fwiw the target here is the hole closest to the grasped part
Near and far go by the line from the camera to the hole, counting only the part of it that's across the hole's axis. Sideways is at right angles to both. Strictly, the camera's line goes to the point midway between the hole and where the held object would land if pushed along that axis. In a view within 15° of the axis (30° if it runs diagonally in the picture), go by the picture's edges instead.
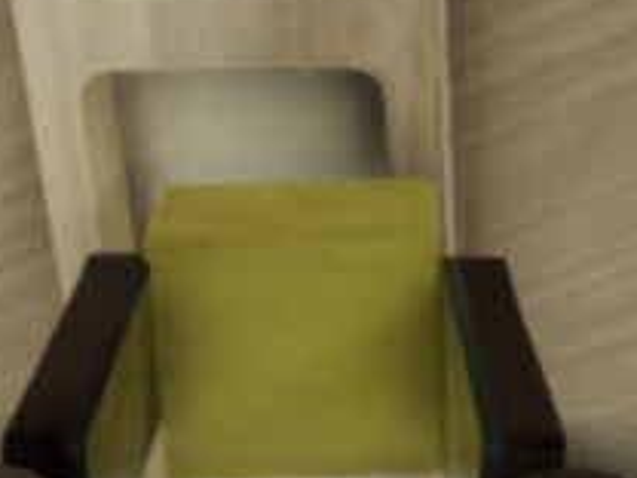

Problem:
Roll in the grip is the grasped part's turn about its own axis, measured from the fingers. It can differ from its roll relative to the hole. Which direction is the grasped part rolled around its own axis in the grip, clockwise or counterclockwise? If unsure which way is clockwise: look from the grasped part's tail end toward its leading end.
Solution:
Counterclockwise
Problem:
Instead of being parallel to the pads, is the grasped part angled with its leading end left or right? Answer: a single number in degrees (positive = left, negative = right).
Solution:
0
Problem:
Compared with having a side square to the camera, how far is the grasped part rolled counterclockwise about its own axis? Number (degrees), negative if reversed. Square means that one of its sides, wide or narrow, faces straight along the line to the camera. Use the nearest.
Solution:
7
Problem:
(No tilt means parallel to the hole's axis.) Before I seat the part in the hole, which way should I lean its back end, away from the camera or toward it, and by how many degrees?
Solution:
Away from the camera, by 4 degrees.
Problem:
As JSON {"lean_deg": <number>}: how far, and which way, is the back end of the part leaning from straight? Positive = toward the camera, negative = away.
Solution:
{"lean_deg": 4}
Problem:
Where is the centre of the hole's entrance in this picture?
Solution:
[242, 212]
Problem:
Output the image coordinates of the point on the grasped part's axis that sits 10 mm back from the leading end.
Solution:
[300, 336]
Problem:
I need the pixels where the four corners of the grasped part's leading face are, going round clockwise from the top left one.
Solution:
[162, 182], [431, 173], [433, 397], [185, 405]
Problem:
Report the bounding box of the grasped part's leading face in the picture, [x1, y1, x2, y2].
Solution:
[162, 173, 433, 405]
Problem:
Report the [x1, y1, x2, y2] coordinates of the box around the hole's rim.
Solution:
[76, 68, 398, 344]
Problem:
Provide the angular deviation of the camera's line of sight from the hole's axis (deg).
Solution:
29
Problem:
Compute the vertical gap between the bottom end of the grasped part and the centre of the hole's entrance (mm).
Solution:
11.7
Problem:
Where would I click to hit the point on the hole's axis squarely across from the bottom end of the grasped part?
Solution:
[220, 253]
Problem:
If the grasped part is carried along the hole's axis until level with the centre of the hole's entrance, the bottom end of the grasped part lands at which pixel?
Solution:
[319, 250]
